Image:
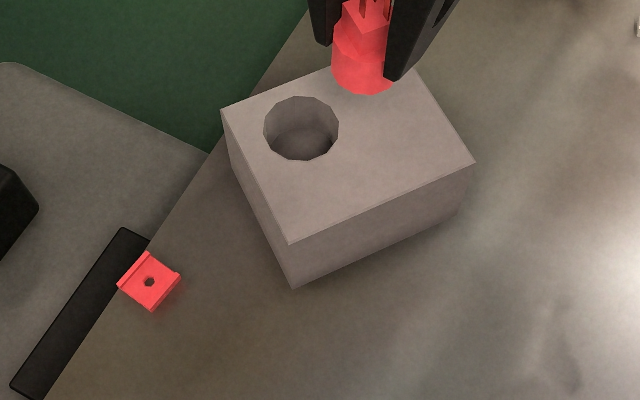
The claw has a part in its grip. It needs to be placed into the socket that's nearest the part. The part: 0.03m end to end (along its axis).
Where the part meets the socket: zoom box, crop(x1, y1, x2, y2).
crop(110, 0, 460, 350)
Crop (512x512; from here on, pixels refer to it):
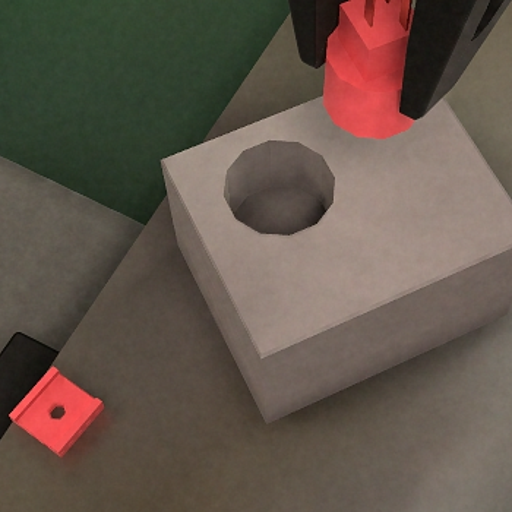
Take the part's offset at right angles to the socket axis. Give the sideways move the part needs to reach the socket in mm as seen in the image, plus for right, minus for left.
-16.6 mm
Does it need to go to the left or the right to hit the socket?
left
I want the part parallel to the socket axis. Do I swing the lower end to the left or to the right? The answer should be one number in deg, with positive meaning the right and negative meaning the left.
0.8
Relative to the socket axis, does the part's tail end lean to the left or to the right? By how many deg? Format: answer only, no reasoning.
right, 0.8°
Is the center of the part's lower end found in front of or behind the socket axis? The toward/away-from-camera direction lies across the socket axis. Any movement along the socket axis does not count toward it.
in front
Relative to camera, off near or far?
Near
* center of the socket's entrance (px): (279, 186)
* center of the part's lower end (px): (372, 99)
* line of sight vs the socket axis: 31.8°
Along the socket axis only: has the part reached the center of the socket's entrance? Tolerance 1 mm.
no
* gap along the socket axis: 30.0 mm
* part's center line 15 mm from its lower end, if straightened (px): (378, 43)
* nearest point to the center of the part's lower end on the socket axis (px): (276, 94)
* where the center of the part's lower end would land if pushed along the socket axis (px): (364, 192)
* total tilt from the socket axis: 0.8°
